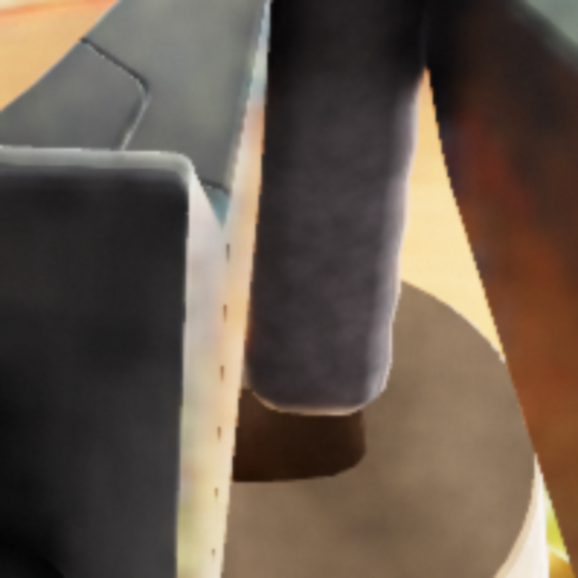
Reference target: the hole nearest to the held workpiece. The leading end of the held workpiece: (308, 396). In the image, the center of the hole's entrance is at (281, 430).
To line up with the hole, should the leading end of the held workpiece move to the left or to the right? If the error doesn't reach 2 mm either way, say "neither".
Left
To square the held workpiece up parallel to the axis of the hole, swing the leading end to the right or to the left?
Right
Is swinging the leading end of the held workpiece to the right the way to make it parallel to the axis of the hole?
Yes
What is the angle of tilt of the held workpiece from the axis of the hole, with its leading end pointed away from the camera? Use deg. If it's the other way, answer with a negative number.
+2
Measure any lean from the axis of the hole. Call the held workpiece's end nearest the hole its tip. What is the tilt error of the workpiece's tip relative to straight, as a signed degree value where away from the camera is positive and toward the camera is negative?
+2°
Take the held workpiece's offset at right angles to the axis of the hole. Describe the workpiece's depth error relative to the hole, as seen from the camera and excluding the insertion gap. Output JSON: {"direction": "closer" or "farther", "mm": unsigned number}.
{"direction": "closer", "mm": 2.9}
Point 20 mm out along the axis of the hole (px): (256, 275)
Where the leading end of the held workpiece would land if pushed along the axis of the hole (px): (316, 451)
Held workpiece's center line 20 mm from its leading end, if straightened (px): (284, 231)
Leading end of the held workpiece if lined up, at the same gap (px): (272, 375)
